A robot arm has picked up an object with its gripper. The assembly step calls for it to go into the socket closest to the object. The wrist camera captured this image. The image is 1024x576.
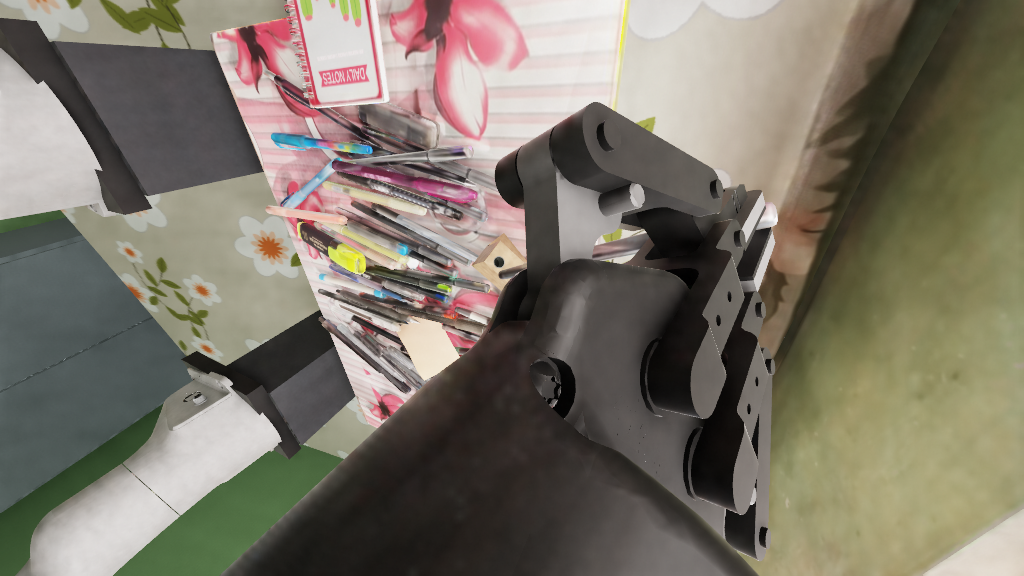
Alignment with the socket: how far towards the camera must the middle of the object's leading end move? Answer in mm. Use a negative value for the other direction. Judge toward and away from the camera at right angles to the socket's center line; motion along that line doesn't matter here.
-5.4
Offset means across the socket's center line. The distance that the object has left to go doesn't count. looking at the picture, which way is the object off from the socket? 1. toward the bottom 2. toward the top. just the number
1
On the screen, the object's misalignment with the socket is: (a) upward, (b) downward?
(b) downward
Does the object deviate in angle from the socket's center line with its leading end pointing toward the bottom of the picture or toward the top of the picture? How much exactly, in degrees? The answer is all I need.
Down, 1°
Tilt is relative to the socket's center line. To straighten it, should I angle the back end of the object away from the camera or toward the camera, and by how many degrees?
Toward the camera, 21 degrees
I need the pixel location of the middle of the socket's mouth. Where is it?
(499, 262)
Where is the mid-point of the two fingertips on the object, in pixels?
(732, 228)
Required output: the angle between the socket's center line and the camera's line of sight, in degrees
22°
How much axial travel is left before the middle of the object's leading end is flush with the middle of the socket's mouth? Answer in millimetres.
11.1 mm
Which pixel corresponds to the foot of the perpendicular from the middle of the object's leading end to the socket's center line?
(504, 260)
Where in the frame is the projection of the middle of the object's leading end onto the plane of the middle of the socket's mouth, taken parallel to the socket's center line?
(495, 276)
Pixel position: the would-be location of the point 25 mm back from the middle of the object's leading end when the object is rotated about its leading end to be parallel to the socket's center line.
(515, 273)
